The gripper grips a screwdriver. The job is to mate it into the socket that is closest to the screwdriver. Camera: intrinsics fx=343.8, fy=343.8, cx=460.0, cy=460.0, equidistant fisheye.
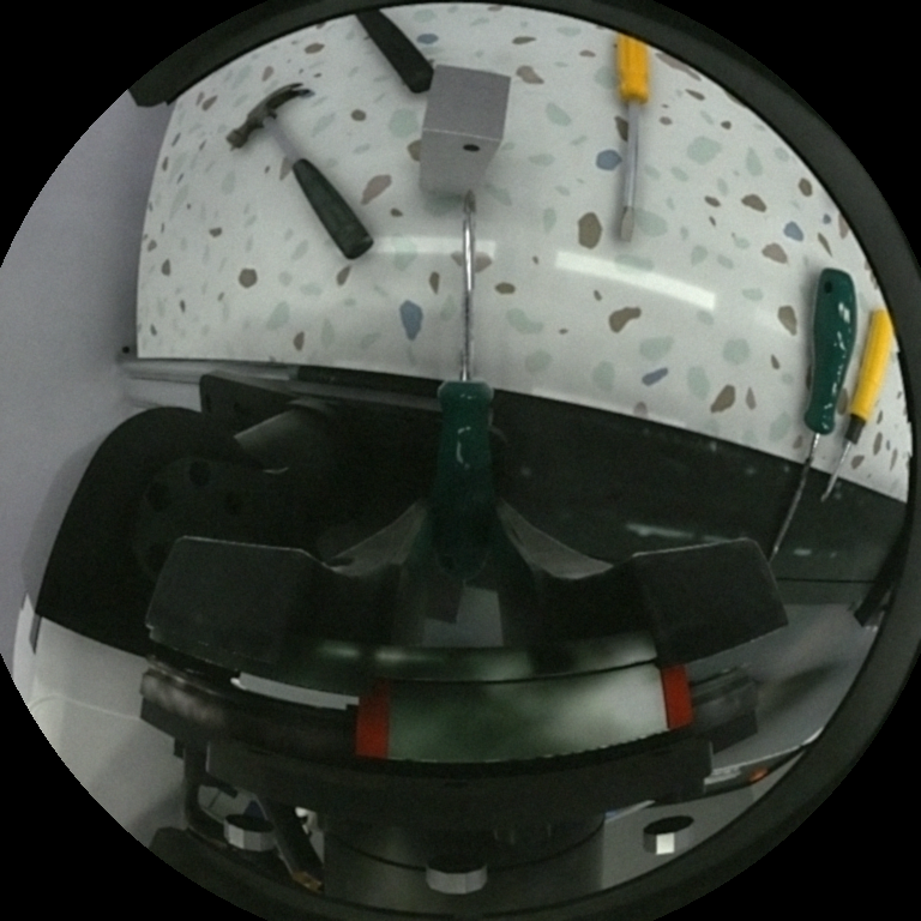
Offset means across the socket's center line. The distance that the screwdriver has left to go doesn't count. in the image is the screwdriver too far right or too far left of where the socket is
too far right
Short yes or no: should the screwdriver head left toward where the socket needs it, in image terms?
Yes
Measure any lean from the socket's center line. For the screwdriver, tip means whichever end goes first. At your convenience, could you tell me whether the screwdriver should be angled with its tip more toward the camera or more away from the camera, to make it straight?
Toward
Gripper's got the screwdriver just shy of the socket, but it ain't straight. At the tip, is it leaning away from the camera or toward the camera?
Away
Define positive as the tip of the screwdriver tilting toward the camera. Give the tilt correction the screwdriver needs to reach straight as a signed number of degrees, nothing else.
1.7
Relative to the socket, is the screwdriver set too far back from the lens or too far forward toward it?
Too far back from the lens, 3.9 mm.
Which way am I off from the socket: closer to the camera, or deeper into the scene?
Deeper into the scene.
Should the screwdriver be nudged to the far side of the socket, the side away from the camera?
No
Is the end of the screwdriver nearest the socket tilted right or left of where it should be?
left
